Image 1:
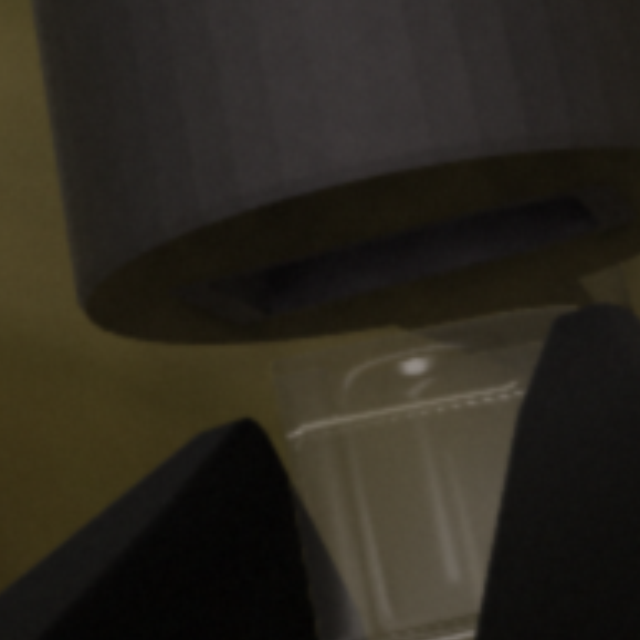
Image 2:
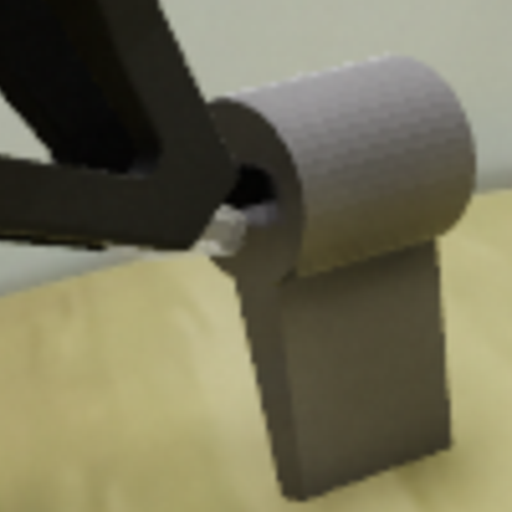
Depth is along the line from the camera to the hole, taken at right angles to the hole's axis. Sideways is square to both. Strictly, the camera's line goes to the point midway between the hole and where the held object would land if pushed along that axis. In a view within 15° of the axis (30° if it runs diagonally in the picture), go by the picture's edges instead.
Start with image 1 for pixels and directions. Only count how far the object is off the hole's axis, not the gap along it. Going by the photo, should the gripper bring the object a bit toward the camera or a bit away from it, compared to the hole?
A bit toward the camera, 3.7 mm.

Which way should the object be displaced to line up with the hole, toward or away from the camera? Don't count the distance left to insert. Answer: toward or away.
toward

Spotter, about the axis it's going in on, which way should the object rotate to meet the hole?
Counterclockwise

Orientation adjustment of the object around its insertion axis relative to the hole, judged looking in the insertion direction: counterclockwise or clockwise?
counterclockwise

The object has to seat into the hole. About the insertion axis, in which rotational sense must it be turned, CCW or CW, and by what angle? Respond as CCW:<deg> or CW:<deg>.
CCW:14.4

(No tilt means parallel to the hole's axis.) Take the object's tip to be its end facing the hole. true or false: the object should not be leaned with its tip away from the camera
true

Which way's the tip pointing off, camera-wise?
Away from the camera.

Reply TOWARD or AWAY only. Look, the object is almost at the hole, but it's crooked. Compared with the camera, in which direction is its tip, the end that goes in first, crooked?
AWAY
